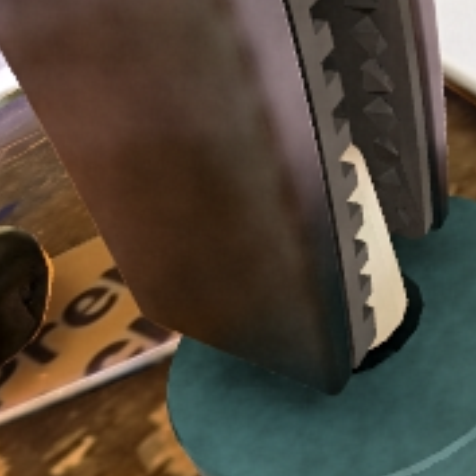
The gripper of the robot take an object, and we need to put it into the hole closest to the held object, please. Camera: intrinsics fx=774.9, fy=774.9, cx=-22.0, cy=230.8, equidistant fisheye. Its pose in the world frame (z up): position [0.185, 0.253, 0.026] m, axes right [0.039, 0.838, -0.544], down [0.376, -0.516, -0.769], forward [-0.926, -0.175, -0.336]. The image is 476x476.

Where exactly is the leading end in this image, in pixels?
(340, 309)
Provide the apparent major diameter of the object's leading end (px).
133 px
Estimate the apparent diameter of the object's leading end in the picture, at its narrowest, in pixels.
93 px
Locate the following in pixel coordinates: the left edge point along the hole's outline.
(278, 351)
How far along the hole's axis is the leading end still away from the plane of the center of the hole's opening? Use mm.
1.9 mm
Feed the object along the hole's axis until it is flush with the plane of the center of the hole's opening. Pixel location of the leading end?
(346, 321)
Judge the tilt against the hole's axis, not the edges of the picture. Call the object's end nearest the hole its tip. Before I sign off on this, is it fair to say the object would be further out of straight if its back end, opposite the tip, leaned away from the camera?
No
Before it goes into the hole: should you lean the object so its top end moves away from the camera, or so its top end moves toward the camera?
away
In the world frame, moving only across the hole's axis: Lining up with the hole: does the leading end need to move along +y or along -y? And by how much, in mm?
+y, 0.4 mm
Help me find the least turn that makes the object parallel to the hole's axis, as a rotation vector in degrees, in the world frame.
[4, -6, 0]
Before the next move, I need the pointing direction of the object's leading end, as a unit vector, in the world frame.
[-0.11, -0.07, -0.99]
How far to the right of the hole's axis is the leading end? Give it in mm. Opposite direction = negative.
-0.4
